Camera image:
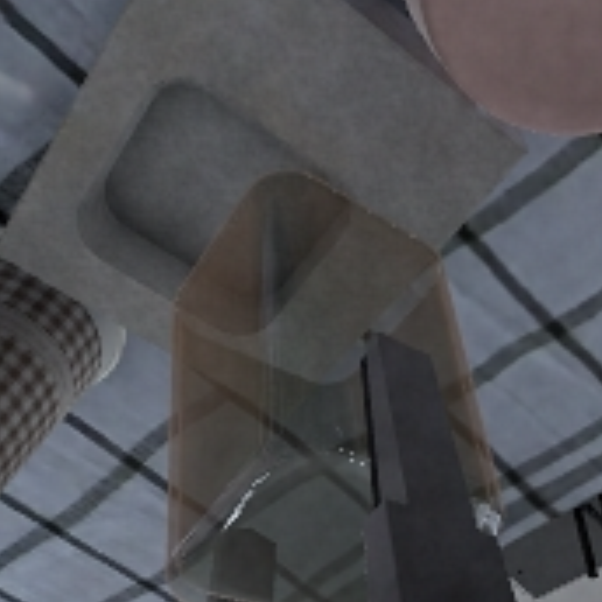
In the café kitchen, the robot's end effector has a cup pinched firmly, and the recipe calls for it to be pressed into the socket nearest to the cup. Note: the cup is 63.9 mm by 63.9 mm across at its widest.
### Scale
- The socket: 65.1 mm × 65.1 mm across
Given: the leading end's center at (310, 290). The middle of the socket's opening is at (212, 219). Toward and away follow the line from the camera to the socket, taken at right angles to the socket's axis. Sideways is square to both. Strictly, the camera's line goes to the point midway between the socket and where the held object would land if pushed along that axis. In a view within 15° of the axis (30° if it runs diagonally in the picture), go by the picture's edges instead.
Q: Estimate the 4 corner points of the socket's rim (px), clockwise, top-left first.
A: (166, 56), (369, 202), (249, 349), (60, 235)

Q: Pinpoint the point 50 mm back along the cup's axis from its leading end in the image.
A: (323, 411)

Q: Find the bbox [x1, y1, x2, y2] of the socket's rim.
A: [60, 56, 369, 349]

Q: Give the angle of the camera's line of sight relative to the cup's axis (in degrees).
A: 36°

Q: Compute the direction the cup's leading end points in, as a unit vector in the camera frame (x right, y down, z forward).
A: [-0.17, -0.62, 0.76]

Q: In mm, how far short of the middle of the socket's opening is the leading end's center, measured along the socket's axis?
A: 9.5 mm

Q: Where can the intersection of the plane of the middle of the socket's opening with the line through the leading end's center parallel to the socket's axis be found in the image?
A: (313, 274)

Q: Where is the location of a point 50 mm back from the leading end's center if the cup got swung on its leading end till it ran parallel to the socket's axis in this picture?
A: (284, 394)

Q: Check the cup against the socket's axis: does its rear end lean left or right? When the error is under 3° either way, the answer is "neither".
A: right

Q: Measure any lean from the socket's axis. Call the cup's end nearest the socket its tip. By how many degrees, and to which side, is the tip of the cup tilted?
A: 12° to the left

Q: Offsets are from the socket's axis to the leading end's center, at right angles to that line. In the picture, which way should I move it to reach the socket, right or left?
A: left

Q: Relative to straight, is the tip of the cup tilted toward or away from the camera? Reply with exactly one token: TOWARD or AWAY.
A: TOWARD

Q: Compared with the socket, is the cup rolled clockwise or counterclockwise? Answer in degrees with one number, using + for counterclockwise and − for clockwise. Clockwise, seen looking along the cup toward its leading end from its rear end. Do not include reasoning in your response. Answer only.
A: 1

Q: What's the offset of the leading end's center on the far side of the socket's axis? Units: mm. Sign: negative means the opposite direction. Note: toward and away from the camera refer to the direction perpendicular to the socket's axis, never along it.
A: 4.9

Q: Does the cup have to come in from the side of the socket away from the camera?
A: Yes
